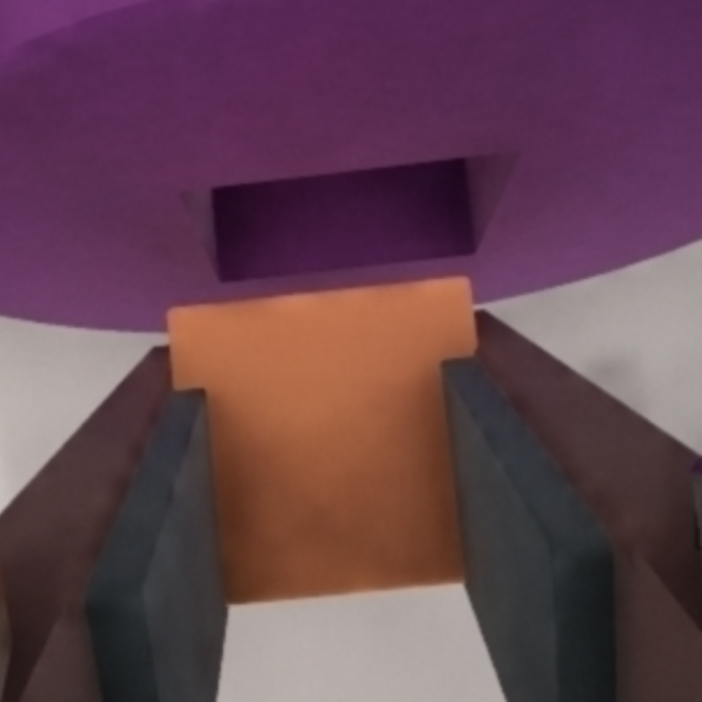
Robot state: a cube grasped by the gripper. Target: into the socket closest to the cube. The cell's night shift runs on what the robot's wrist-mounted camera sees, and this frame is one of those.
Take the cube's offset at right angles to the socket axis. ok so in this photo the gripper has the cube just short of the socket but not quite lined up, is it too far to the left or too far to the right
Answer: too far to the left
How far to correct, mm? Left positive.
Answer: -4.2 mm
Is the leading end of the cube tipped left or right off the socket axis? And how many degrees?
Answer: 0°
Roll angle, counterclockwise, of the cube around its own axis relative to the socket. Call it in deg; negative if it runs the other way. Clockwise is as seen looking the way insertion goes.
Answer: -2
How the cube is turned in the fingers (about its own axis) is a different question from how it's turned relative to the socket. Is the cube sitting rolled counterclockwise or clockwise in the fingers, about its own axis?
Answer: Clockwise
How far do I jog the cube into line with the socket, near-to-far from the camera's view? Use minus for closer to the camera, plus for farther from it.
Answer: -4.1 mm
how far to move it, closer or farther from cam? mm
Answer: closer, 4.1 mm
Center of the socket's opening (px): (347, 227)
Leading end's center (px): (315, 325)
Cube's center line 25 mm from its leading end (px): (341, 565)
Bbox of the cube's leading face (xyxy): [165, 273, 470, 364]
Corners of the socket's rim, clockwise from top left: (177, 191), (522, 150), (475, 254), (220, 283)
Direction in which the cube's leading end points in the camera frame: [-0.10, -0.99, 0.10]
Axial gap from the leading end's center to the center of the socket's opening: 8.8 mm
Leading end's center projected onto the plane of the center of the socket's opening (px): (307, 243)
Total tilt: 0°
